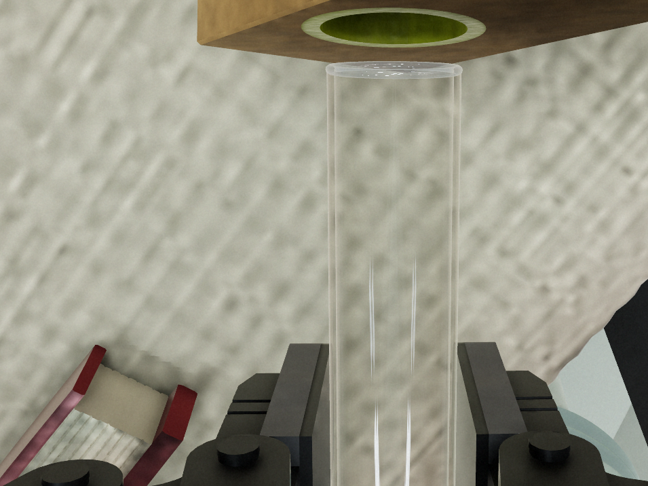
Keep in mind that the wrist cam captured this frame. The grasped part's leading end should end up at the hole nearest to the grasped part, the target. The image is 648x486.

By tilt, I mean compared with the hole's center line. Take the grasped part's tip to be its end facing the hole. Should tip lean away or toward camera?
away
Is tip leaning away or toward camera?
toward
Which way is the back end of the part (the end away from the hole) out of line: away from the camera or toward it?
Away from the camera
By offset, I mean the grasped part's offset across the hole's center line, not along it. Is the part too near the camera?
No
